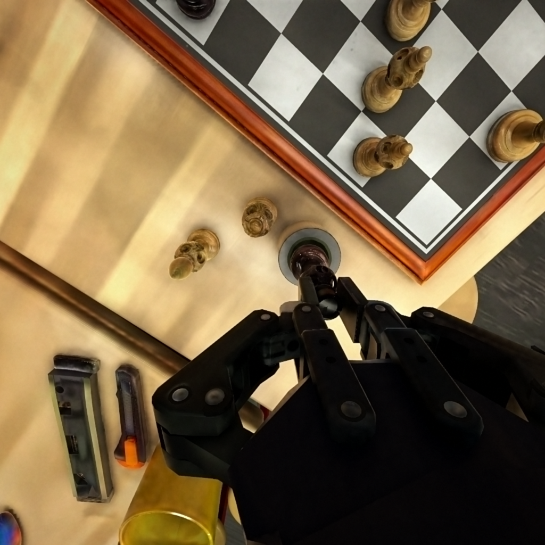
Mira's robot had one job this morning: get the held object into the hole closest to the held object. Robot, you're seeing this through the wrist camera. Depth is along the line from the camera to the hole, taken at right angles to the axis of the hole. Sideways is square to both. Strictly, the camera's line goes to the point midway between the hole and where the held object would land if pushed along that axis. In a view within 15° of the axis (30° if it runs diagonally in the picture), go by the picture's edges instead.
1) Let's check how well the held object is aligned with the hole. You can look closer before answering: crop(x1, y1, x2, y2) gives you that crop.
crop(240, 220, 340, 320)
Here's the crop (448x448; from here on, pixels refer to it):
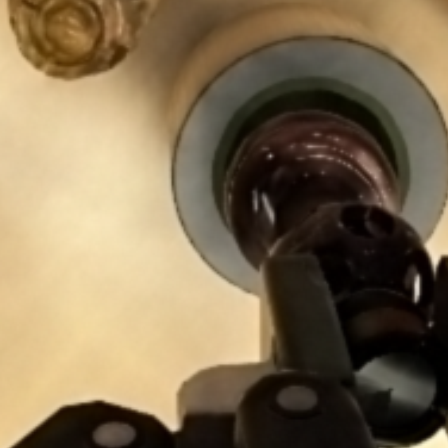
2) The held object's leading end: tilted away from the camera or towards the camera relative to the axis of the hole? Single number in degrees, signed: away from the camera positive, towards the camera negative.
-1
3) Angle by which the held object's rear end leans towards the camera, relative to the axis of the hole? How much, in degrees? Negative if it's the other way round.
-1
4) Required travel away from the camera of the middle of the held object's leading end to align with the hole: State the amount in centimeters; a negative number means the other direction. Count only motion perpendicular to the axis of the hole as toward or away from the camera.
0.0
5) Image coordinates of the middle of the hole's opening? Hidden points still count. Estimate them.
(311, 175)
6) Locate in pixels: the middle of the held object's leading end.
(307, 191)
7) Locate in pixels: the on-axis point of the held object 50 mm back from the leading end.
(359, 297)
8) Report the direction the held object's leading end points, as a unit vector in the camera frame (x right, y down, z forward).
[-0.02, -0.33, 0.94]
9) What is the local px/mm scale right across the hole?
5.5
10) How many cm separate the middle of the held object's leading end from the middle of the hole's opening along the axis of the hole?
0.6 cm
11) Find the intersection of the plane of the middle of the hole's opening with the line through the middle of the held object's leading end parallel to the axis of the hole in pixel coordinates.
(303, 181)
